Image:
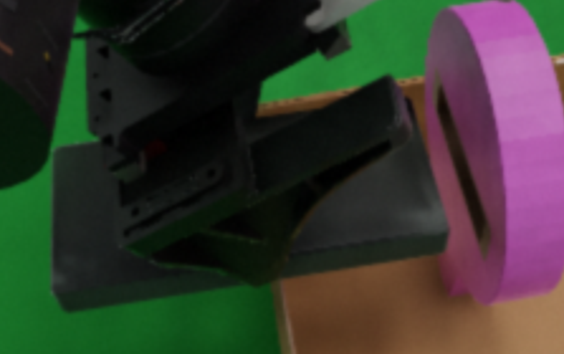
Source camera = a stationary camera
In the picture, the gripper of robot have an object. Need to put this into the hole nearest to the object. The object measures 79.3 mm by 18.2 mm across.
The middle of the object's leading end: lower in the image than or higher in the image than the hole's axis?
Lower
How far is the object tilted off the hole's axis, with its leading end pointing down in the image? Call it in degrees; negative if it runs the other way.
1
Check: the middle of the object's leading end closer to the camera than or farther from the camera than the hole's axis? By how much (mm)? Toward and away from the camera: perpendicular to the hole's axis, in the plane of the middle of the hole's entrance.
Hard to tell from this view: somewhere between 23.0 mm closer and 2.0 mm closer. I'd look again from closer, or from another side.
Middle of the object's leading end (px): [429, 171]
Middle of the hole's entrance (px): [459, 160]
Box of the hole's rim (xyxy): [436, 80, 485, 245]
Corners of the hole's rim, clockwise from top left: [439, 80], [485, 219], [480, 245], [436, 109]
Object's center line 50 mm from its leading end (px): [316, 188]
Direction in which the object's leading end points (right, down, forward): [0.99, -0.16, 0.07]
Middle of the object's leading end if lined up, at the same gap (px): [422, 166]
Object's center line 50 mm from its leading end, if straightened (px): [316, 189]
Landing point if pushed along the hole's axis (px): [467, 164]
